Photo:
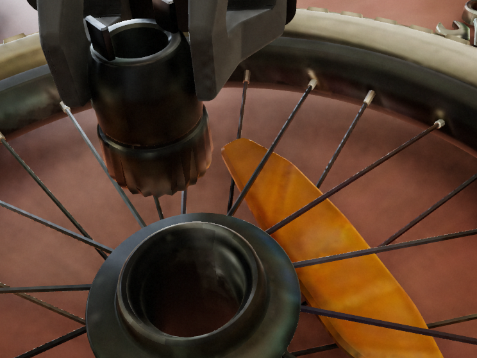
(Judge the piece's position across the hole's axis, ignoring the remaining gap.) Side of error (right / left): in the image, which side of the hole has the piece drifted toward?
Left
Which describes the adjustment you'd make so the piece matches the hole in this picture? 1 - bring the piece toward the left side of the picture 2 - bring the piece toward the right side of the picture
2
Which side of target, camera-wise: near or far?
Far.
